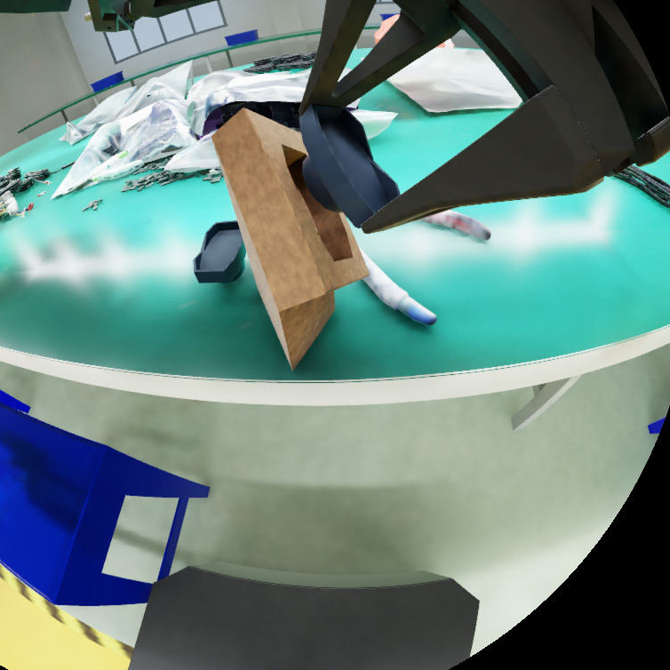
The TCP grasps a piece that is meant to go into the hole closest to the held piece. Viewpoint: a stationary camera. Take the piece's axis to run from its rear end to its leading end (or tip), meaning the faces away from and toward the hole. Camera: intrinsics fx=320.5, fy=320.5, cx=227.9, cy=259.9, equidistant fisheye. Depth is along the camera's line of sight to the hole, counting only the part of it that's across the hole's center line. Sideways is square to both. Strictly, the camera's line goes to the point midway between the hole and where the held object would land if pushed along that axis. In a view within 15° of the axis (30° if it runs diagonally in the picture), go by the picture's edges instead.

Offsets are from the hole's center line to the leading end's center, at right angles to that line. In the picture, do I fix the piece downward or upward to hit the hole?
Fix it downward in the picture.

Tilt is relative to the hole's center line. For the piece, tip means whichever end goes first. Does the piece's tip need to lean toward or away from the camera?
It needs to lean toward the camera.

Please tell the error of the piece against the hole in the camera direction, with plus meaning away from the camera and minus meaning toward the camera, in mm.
-2.4 mm

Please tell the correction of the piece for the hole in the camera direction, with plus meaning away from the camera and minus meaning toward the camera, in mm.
+2.4 mm

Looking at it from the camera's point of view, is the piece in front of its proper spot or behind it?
front

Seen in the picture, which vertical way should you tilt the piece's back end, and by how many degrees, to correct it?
Down, 8°
